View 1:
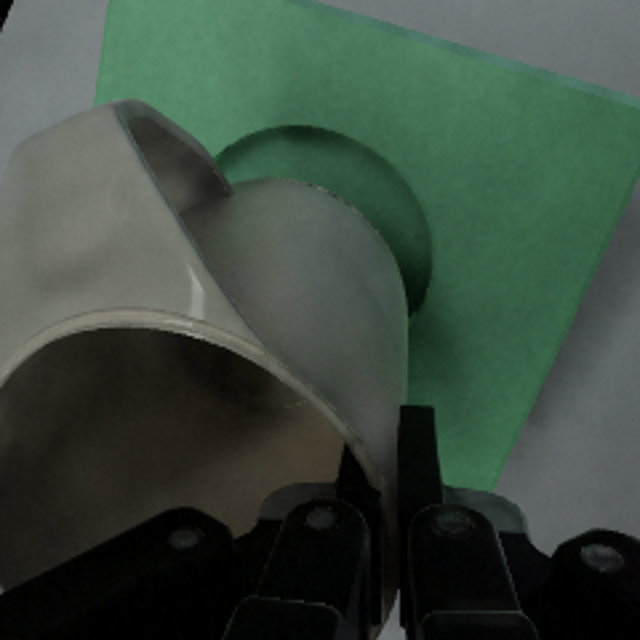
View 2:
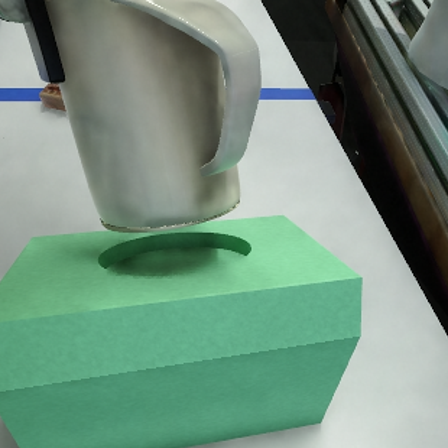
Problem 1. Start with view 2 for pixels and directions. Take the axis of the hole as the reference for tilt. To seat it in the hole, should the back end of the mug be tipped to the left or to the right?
right
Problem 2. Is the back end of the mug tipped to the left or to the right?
left
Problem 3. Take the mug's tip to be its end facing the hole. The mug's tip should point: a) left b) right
a
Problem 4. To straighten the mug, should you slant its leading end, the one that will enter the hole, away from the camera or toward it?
toward
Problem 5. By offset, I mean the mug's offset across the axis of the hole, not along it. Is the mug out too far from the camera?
Yes
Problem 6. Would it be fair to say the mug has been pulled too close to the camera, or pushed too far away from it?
pushed
